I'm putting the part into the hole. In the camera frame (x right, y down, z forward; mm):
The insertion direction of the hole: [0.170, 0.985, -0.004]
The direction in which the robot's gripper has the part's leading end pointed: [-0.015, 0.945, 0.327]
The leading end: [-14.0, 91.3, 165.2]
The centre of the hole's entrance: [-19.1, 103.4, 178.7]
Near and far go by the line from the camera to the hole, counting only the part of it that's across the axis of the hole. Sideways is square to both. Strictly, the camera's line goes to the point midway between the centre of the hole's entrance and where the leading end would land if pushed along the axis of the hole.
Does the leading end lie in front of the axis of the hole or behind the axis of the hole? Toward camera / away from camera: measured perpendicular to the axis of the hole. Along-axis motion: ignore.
In front
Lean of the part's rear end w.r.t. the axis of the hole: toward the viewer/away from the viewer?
Toward
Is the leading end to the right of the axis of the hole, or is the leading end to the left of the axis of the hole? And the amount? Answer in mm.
Right, 4 mm
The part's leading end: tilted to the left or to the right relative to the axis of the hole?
Left
